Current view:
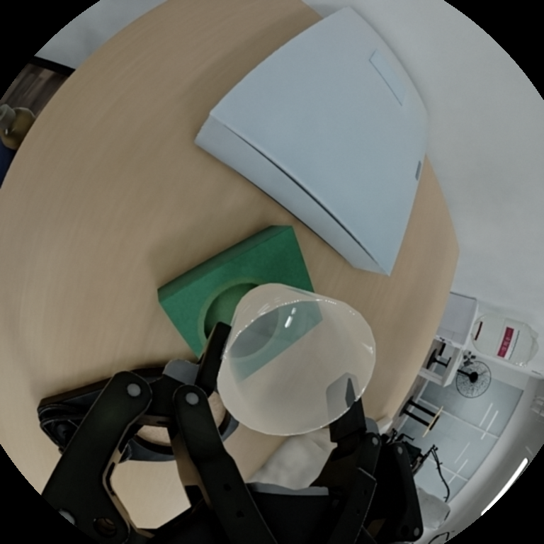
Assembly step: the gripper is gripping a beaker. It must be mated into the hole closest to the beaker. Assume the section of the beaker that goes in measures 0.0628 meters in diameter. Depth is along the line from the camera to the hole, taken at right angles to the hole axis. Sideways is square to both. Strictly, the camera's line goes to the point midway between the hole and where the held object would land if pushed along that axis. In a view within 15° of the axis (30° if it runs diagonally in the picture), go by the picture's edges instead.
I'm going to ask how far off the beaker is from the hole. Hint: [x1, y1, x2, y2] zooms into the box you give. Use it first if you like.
[120, 170, 430, 480]
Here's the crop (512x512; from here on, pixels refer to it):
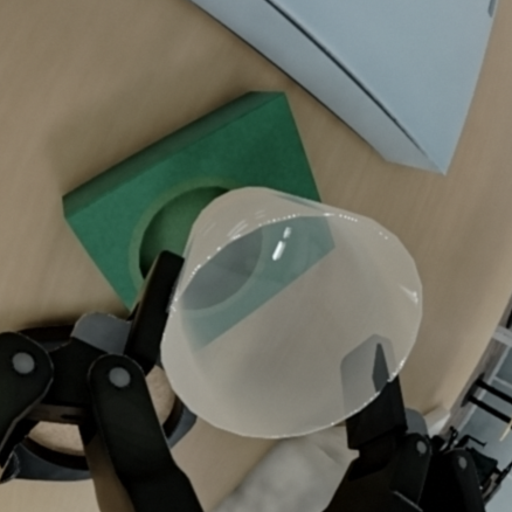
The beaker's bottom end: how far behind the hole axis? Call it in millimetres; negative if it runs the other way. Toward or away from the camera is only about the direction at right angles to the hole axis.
8.1
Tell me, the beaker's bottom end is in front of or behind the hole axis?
Behind
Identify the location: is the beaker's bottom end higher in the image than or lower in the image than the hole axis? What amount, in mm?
Higher, 14.9 mm
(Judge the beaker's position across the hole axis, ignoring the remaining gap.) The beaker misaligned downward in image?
No
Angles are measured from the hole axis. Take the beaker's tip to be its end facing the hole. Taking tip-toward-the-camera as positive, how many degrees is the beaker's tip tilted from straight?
-19 degrees
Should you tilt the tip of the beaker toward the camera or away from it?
toward
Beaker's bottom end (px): (252, 250)
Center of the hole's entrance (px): (204, 252)
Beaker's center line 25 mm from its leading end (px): (263, 270)
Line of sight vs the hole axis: 33°
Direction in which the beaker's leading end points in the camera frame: [-0.17, -0.10, 0.98]
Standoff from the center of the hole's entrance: 17.7 mm
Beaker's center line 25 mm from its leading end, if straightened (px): (283, 272)
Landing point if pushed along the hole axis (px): (234, 237)
